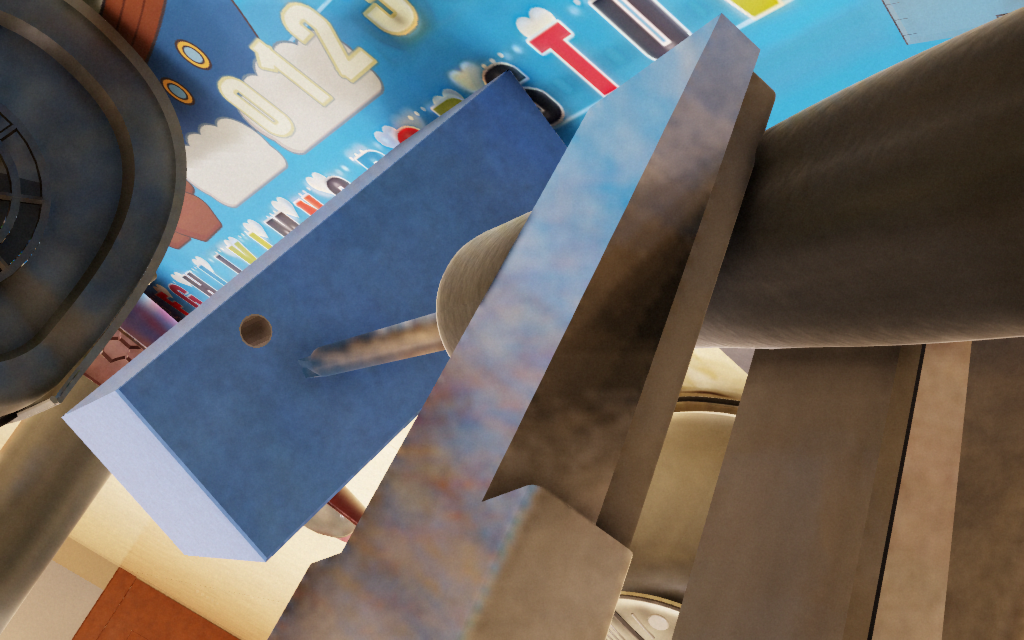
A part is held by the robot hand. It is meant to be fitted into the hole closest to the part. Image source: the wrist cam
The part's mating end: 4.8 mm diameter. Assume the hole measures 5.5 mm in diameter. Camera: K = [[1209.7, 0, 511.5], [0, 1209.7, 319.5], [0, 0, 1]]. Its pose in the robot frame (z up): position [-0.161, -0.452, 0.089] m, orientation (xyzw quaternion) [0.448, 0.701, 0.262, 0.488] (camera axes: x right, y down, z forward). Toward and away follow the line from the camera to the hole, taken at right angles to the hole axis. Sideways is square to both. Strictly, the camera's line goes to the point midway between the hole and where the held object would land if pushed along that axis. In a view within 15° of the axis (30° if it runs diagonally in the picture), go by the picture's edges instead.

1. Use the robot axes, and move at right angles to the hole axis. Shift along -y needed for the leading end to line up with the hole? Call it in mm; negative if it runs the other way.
6.3
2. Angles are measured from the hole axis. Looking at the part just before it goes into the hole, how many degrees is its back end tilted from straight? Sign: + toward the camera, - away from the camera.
+2°
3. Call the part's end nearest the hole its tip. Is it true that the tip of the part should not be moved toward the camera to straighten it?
No
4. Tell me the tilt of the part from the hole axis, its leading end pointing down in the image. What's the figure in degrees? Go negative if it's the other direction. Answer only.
-1
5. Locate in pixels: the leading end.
(303, 366)
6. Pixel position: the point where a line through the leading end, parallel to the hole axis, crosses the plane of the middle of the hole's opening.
(273, 377)
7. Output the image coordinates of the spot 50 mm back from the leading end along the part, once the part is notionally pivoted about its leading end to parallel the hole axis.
(432, 322)
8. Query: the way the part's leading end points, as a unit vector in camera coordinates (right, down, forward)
[-0.46, 0.11, 0.88]
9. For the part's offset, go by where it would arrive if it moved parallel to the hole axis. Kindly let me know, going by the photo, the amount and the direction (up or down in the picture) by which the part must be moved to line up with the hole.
Up, 8.6 mm
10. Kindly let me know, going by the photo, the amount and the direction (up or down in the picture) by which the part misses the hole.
Down, 8.6 mm
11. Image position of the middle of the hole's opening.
(256, 330)
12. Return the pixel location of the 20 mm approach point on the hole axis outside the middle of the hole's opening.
(292, 313)
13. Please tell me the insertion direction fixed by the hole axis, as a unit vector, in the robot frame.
[0.91, -0.42, 0.00]
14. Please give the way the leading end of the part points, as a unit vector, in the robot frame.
[0.91, -0.41, -0.05]
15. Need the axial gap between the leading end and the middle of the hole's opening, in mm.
16.3 mm
